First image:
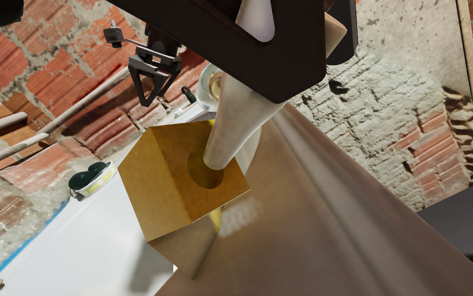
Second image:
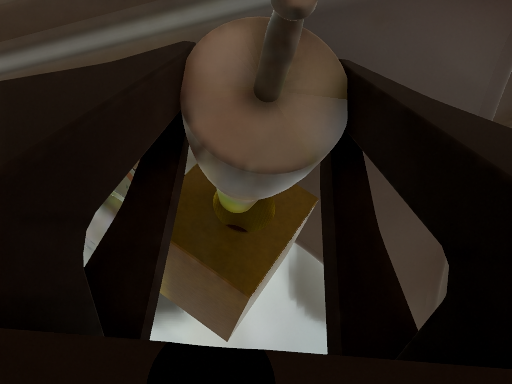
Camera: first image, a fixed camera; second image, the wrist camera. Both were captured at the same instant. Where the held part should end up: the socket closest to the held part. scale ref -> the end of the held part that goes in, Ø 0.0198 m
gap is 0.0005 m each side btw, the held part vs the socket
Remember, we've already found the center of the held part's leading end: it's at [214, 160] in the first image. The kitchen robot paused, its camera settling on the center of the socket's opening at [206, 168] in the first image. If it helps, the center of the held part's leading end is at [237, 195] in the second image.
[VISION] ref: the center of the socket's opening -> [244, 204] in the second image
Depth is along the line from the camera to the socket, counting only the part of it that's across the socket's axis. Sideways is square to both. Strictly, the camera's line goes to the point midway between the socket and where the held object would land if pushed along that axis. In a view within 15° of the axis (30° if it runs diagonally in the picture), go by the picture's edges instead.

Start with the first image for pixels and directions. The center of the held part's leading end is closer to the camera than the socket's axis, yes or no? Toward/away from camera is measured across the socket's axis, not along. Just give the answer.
No
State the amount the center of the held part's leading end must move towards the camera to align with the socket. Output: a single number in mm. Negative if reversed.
3.1
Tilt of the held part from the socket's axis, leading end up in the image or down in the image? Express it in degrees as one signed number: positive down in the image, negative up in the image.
18
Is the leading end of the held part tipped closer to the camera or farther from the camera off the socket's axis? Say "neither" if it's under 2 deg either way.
Farther
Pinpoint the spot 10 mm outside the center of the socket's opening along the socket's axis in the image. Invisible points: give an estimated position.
[218, 159]
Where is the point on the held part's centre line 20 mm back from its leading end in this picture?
[230, 130]
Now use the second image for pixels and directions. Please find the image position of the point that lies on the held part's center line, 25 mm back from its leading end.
[243, 171]
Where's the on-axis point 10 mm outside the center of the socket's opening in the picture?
[249, 187]
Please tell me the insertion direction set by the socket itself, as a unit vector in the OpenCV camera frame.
[-0.19, 0.55, 0.82]
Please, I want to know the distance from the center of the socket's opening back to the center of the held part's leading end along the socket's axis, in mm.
4.5
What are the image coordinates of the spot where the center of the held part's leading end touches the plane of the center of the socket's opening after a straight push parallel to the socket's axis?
[234, 202]
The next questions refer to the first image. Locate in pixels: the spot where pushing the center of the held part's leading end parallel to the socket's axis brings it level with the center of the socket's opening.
[209, 163]
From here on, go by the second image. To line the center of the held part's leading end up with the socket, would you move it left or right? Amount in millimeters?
3.2 mm right
